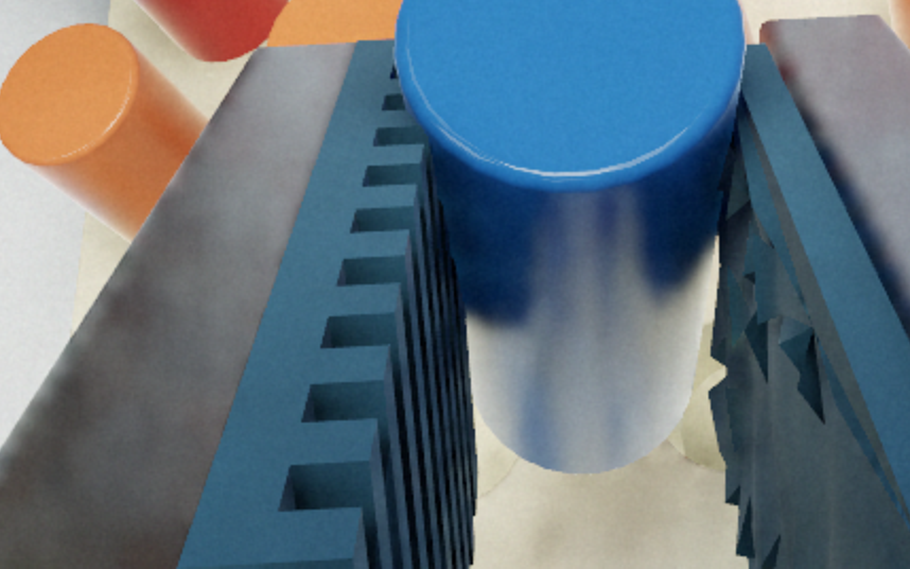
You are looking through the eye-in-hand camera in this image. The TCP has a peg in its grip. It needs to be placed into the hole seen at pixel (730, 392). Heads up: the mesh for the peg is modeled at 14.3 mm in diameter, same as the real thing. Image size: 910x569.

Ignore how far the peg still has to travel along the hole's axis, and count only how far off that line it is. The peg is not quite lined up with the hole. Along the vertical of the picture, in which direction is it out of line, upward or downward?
Downward

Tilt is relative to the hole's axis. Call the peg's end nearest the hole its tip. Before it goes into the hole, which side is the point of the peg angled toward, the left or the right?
It's angled toward the left.

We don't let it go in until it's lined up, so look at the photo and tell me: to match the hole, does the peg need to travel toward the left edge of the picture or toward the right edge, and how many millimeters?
Toward the right edge, 3 mm

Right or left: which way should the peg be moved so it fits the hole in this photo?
right
